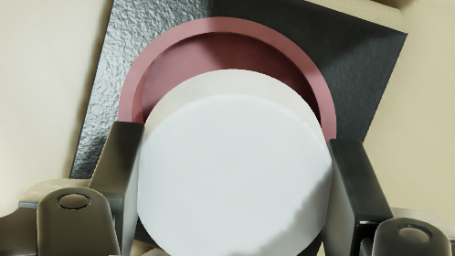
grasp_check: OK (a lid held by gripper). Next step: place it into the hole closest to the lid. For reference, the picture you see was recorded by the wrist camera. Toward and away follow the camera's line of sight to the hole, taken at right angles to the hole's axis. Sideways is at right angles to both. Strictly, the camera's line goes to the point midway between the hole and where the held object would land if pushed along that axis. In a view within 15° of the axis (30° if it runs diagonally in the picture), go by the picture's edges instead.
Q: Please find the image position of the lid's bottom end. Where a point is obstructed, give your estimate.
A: (231, 156)
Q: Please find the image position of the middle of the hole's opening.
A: (223, 126)
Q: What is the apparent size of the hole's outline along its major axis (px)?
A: 193 px
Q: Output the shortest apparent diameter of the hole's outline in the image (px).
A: 177 px
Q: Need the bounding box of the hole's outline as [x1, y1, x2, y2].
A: [131, 31, 321, 212]
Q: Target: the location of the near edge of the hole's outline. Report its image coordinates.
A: (262, 41)
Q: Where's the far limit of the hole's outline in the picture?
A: (187, 203)
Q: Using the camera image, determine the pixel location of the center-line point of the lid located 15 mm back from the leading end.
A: (232, 186)
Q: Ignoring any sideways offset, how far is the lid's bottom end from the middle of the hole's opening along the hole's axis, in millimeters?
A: 15.9 mm
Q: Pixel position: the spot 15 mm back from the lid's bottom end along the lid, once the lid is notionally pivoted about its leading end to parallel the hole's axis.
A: (220, 182)
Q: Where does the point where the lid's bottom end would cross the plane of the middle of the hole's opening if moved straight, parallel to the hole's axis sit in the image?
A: (241, 133)
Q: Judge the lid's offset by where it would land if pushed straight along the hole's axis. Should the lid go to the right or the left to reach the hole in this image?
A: The left
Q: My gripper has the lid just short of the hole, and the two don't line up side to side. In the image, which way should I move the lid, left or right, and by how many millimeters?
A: Left, 5.0 mm
